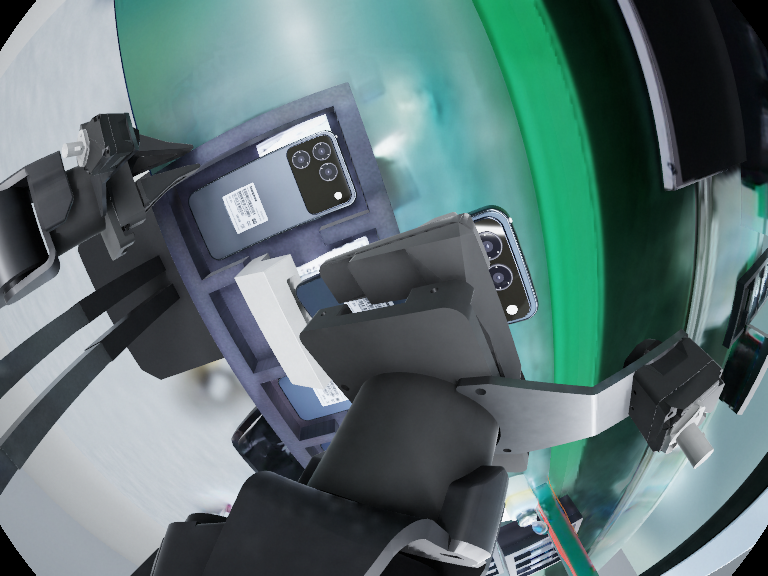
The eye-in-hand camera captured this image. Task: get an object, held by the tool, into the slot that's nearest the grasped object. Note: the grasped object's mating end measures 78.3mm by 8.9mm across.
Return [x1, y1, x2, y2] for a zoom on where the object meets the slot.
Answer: [170, 150, 560, 540]
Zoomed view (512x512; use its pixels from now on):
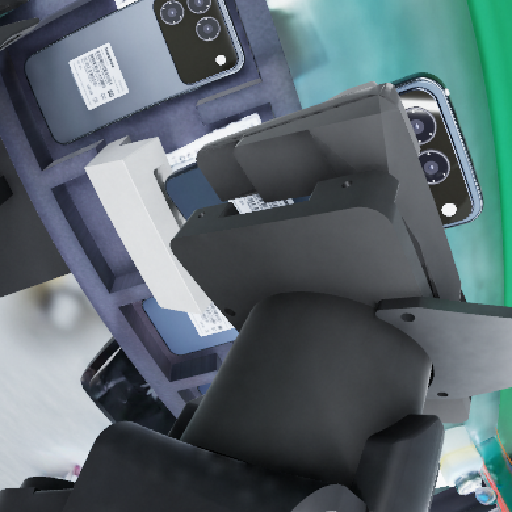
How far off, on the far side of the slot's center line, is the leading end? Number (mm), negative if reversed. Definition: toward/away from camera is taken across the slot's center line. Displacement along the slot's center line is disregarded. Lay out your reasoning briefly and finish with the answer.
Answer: Leading end at (197, 229), slot at (184, 222)
Gap along the axis ≈ 16.7 mm
Pushed straight in, it lands at (178, 229)
Its miss has a component of 5.6 px to the near side
Scale that way ≈ 1.11 px/mm
Offset = 5.6 / 1.11 = 5.0 mm
So: -5.0
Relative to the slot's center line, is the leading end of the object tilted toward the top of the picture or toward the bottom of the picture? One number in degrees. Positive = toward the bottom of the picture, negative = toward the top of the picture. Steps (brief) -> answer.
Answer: Leading end at (197, 229)
50 mm back along its center line: (262, 210)
If it were straight, that would be at (264, 228)
The difference has a component of 18.4 px toward the top of the picture
At about 1.86 px/mm, that's 18.4 / 1.86 = 9.9 mm
Its rear end leans asin(9.9 / 50) = 11° that way, so its leading end points toward the bottom of the picture
So: 11
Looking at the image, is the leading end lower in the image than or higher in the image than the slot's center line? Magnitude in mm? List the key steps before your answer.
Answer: Leading end at (197, 229), slot at (184, 222)
Gap along the axis ≈ 16.7 mm
Pushed straight in, it lands at (178, 229)
Its miss has a component of 7.3 px toward the bottom of the picture
Scale that way ≈ 1.56 px/mm
Offset = 7.3 / 1.56 = 4.7 mm
So: 4.7 mm lower
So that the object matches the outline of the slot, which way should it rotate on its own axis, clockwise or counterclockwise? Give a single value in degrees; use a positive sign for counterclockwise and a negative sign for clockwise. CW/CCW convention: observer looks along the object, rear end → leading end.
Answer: -6
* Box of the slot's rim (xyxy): [152, 162, 213, 277]
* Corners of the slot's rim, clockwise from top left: (152, 171), (164, 162), (213, 266), (203, 277)
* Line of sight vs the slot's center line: 44 degrees
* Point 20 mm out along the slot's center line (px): (206, 221)
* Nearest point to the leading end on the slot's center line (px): (202, 221)
